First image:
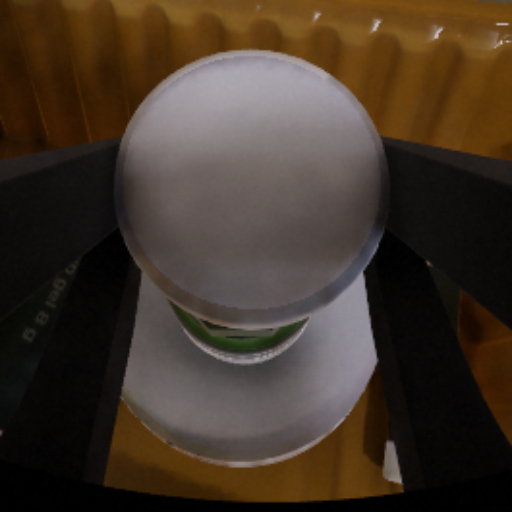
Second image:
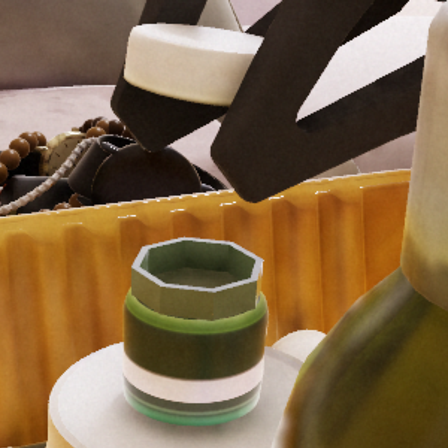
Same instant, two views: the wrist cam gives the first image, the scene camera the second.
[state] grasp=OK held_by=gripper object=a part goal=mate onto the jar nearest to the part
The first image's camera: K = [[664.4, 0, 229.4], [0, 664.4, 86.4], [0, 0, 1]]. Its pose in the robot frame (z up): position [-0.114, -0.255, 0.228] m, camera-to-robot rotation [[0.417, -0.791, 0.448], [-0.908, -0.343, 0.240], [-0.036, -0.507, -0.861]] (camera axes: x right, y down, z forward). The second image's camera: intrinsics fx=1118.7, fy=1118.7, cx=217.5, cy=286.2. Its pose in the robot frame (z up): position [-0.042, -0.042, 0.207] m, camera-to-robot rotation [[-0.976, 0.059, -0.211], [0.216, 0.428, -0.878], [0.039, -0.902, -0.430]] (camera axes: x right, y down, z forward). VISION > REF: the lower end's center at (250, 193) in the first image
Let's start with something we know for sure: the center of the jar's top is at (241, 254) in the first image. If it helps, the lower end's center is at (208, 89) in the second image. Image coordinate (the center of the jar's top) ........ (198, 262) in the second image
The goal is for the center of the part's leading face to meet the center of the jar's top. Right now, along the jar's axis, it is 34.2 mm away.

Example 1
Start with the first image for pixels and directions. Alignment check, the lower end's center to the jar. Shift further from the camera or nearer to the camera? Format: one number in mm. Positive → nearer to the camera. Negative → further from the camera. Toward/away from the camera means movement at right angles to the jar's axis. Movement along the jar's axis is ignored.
-2
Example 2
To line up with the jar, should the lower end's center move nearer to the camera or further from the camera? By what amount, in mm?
2 mm further
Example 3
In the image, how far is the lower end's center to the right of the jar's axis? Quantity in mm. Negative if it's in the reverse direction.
+2
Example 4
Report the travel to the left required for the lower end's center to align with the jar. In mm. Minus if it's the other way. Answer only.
+2
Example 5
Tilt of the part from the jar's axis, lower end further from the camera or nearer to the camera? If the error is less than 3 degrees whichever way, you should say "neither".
further
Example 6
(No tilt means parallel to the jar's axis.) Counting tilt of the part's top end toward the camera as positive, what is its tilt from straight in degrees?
7°
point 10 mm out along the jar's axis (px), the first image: (240, 235)
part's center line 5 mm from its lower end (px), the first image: (250, 182)
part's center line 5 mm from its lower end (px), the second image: (212, 62)
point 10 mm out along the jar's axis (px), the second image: (200, 215)
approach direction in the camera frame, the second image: [-0.04, 0.90, 0.43]
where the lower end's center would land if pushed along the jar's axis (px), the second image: (202, 256)
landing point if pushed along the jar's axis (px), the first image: (252, 267)
